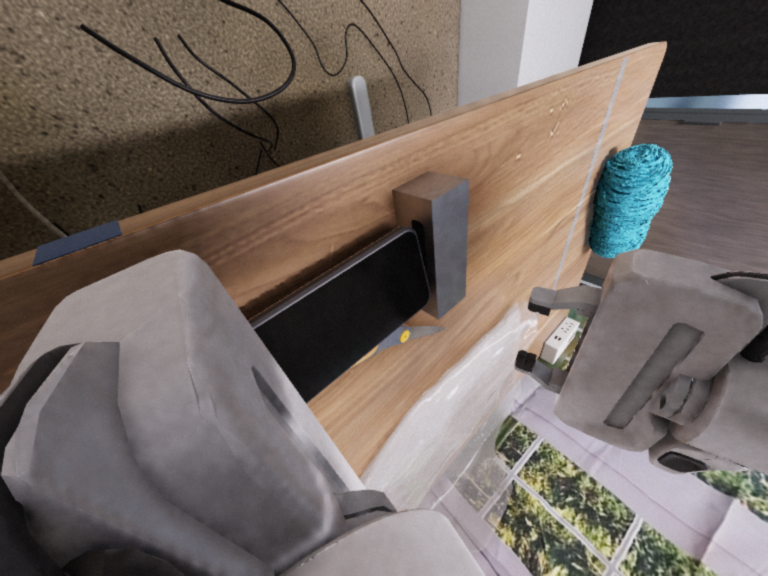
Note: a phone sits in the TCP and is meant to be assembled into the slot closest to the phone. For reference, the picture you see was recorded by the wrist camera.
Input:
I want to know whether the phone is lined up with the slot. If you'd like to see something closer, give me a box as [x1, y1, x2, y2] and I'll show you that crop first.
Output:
[250, 170, 460, 380]
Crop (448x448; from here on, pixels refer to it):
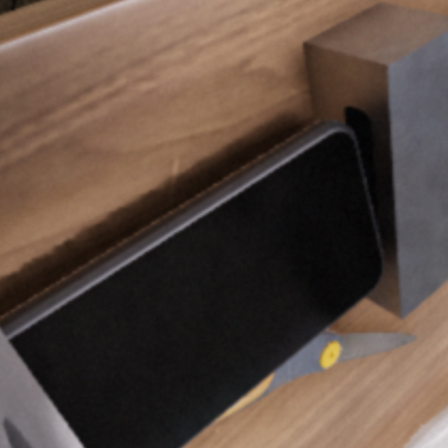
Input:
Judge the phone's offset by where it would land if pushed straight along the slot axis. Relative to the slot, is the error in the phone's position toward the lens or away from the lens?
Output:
Toward the lens
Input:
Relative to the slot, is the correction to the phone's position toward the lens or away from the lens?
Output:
Away from the lens
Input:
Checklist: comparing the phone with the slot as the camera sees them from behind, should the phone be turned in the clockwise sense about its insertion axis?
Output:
Yes
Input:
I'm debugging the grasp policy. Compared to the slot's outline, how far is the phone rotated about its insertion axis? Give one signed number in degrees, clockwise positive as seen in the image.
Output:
-9.0°
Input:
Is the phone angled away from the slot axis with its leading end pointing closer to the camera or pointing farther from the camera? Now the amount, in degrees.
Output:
closer, 0.9 deg
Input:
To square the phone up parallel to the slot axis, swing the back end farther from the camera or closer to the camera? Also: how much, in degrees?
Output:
closer, 0.9 deg
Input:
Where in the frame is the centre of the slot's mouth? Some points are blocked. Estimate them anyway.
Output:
[365, 199]
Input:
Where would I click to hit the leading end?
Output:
[365, 199]
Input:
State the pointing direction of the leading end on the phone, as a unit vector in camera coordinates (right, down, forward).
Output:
[0.74, -0.53, 0.42]
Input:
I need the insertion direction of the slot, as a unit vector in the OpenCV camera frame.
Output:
[0.73, -0.52, 0.44]
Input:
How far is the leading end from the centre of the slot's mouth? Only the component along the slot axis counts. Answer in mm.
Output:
2 mm
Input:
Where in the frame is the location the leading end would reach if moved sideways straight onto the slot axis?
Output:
[361, 201]
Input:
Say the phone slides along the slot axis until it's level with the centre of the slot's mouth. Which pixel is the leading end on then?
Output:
[369, 196]
